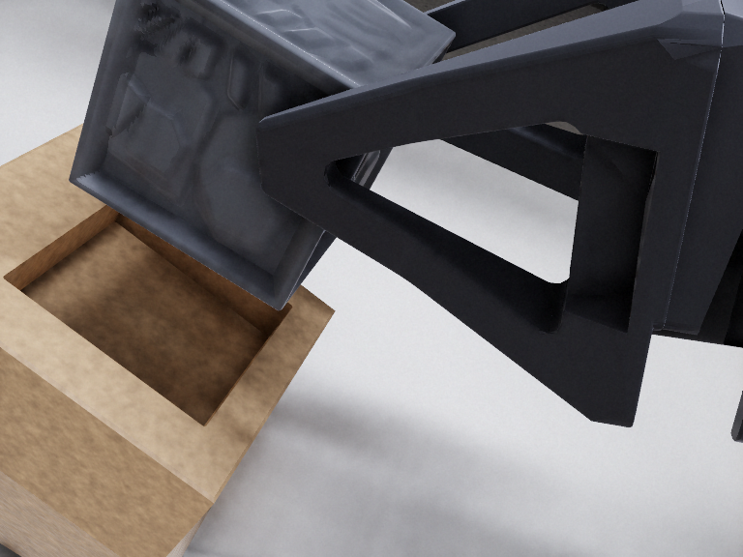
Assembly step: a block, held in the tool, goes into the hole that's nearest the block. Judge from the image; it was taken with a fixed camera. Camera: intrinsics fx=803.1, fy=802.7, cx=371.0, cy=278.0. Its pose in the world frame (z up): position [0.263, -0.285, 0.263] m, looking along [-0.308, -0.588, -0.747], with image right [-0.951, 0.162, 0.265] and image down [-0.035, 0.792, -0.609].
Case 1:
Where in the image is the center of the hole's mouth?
[165, 293]
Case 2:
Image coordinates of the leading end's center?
[229, 195]
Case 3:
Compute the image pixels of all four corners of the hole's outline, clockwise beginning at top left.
[1, 277], [134, 185], [293, 306], [205, 427]
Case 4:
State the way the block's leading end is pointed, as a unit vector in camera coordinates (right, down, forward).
[-0.42, 0.69, 0.59]
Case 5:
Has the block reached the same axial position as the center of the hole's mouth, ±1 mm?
No
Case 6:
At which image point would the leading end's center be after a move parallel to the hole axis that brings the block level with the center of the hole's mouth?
[169, 288]
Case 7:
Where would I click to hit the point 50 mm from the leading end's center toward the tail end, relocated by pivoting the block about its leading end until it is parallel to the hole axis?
[339, 27]
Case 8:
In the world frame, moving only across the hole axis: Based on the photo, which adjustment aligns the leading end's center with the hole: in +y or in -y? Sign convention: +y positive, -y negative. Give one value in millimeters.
2
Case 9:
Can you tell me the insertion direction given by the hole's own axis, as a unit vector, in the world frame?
[0.33, 0.11, -0.94]
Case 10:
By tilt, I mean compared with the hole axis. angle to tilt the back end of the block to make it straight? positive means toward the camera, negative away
-2.2°
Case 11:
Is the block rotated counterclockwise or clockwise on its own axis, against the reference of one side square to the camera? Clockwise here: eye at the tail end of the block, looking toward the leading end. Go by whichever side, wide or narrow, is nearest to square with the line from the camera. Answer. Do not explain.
Clockwise
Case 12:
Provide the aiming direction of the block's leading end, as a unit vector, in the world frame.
[0.20, 0.13, -0.97]
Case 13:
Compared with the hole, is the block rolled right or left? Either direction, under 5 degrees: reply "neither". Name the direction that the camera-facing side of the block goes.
neither
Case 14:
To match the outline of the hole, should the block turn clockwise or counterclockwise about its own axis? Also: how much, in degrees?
Counterclockwise, 0.5 degrees
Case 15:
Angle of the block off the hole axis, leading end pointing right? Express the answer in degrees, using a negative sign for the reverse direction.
8.0
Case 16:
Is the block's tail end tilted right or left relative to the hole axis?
Left
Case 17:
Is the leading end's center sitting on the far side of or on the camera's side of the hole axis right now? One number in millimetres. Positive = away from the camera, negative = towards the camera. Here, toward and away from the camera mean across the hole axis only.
3
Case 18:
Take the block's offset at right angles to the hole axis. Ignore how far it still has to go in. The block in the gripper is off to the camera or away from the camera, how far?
Away from the camera, 3 mm.
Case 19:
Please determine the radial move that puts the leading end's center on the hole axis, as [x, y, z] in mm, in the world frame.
[1.0, 2.4, 0.6]
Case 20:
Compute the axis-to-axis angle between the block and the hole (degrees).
8.3 degrees
